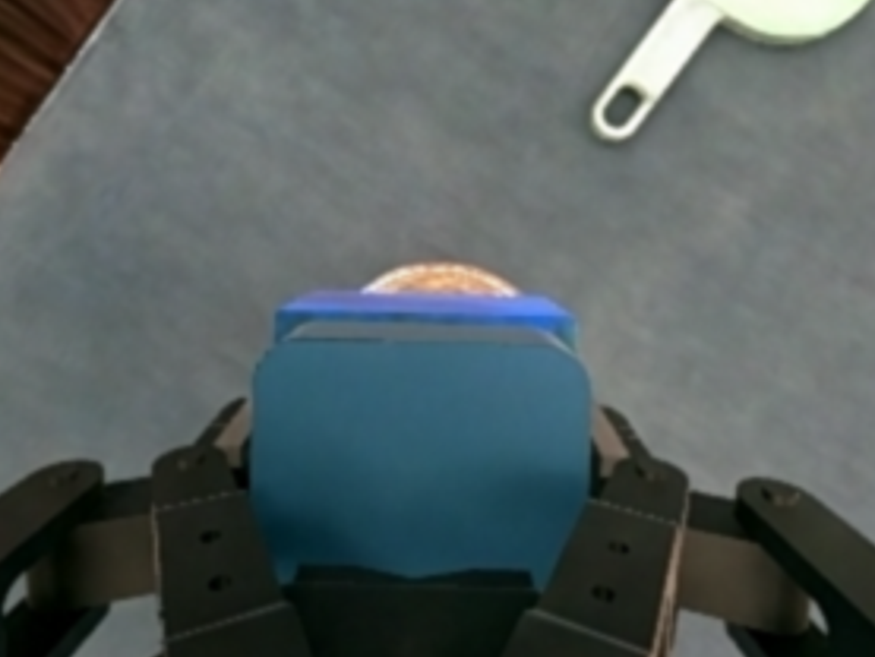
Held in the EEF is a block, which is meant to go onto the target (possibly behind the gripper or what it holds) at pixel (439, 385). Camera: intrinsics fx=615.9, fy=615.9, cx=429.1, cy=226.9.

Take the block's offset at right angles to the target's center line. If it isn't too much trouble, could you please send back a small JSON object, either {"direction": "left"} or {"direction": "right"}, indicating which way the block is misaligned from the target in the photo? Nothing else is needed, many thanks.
{"direction": "left"}

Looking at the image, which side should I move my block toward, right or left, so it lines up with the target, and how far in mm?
Right, 4 mm

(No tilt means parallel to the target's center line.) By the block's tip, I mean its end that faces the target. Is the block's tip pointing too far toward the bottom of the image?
No

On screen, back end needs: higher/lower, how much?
Higher, 7.1°
